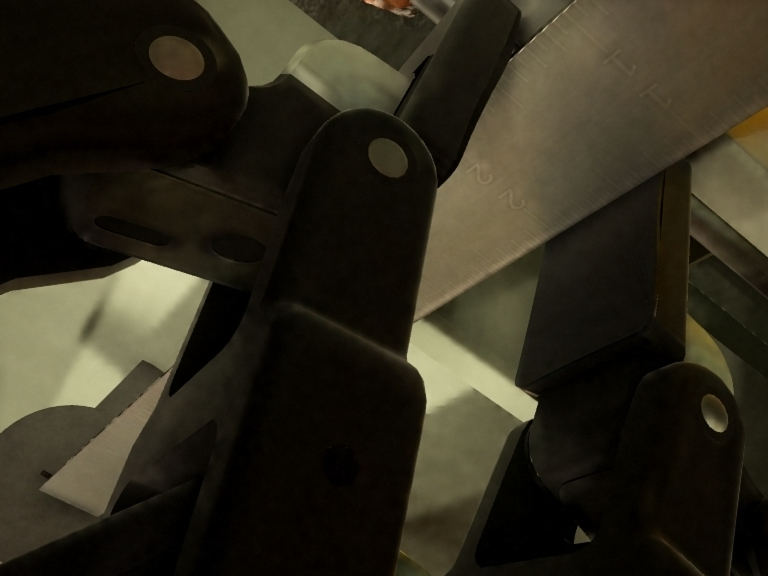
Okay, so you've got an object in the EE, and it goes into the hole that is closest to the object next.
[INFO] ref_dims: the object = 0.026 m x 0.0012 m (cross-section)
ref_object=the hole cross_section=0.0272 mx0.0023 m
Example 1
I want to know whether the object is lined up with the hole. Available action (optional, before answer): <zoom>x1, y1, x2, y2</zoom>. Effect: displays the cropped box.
<zoom>0, 416, 160, 576</zoom>
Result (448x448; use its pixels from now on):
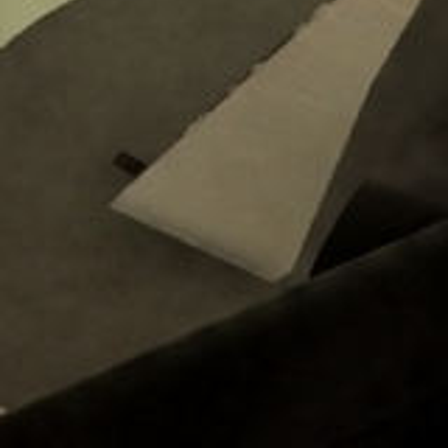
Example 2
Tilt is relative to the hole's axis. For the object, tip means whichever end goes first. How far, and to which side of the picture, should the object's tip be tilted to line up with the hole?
3° to the right
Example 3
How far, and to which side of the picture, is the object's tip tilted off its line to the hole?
3° to the left
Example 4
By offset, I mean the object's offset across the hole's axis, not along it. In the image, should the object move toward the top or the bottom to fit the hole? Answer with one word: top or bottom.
top
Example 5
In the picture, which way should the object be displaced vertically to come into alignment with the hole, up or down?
Up
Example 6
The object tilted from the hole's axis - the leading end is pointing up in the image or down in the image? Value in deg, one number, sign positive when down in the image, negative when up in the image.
-1
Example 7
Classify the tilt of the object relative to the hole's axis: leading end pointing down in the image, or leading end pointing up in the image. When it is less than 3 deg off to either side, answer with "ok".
ok
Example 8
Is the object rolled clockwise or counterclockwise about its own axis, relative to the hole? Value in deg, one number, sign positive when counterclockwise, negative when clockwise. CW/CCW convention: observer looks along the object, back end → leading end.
6
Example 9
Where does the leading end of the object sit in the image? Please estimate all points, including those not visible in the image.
(193, 241)
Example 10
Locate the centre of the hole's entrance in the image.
(198, 204)
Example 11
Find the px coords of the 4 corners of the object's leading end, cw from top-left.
(110, 198), (277, 275), (273, 283), (106, 206)
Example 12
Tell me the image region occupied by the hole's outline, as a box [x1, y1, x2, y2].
[111, 149, 282, 258]
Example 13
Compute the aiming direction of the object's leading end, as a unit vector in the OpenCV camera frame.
[-0.57, 0.40, 0.72]
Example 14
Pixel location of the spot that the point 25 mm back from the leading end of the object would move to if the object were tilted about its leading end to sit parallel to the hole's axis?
(229, 202)
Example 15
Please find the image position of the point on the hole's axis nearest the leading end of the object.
(205, 196)
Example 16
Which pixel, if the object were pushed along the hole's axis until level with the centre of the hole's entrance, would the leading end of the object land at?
(185, 249)
